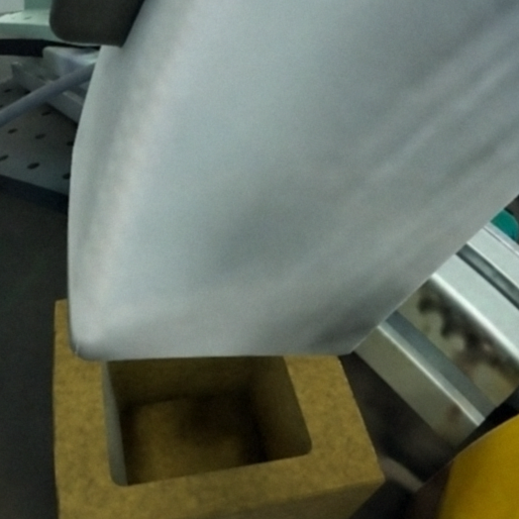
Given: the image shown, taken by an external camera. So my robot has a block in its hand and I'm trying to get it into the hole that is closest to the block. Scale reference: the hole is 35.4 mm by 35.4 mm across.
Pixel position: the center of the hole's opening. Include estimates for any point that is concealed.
(197, 383)

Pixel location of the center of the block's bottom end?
(204, 242)

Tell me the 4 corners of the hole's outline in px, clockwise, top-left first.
(99, 325), (266, 306), (315, 453), (112, 488)

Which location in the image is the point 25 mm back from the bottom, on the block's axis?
(292, 82)

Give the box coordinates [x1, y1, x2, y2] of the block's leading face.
[69, 150, 350, 368]

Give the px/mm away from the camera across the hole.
4.5

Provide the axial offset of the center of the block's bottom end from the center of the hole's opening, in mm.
32.5 mm

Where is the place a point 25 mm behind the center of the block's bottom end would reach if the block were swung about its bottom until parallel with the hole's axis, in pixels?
(224, 54)

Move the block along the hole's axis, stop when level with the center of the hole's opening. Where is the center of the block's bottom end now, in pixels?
(196, 383)

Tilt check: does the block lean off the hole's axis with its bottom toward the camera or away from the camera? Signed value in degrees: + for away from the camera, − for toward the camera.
9

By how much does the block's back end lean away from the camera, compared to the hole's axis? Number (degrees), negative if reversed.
-9

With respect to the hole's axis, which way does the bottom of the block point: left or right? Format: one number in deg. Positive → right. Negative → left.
-15

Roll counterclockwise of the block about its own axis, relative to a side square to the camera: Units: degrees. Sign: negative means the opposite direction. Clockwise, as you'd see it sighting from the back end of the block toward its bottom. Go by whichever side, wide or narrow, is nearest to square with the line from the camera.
27

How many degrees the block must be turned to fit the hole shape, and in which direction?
2° clockwise

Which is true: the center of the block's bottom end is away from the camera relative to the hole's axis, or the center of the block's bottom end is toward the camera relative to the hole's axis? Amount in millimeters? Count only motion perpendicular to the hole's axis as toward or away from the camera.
0.0 mm
